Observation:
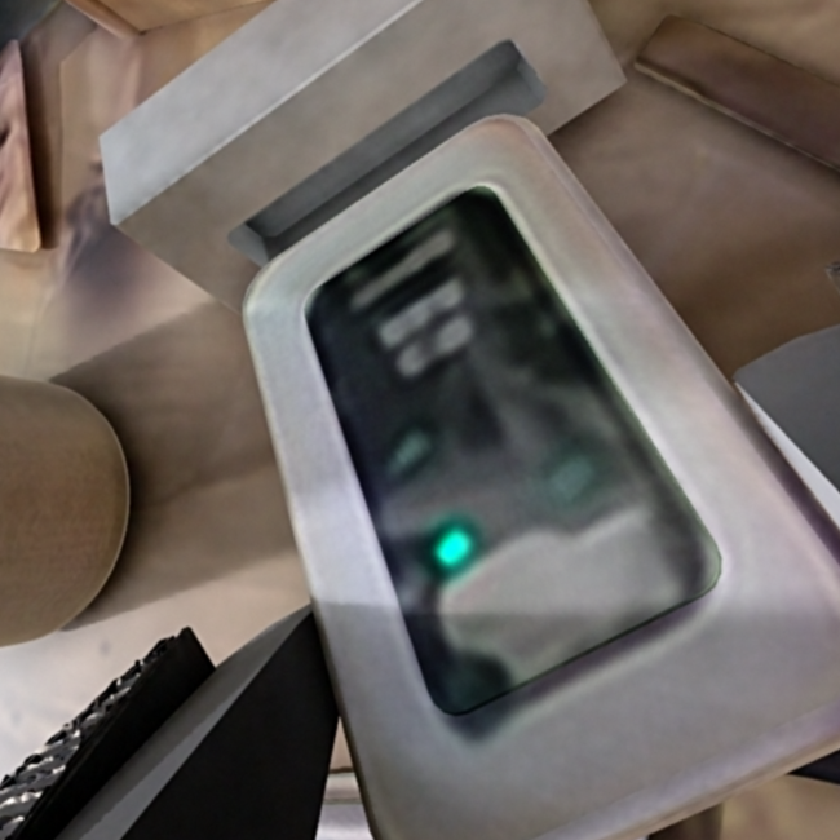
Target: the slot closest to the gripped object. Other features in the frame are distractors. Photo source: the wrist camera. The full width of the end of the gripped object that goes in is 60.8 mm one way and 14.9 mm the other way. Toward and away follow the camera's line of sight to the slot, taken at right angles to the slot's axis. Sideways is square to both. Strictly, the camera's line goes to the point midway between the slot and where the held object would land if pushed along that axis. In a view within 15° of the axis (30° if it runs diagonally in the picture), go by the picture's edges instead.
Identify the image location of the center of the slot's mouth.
(385, 167)

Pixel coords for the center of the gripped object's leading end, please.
(383, 211)

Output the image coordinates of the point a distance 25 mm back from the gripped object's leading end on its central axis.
(430, 312)

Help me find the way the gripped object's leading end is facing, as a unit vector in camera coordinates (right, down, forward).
[-0.26, -0.67, 0.69]

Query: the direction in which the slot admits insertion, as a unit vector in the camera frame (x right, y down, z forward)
[-0.27, -0.68, 0.69]

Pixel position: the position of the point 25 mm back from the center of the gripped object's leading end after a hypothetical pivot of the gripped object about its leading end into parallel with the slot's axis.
(430, 313)

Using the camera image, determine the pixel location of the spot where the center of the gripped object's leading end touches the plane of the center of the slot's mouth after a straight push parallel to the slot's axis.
(367, 176)

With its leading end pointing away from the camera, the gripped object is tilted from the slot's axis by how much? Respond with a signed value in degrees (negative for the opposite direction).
1

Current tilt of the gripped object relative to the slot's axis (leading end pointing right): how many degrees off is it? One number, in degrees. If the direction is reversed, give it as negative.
0
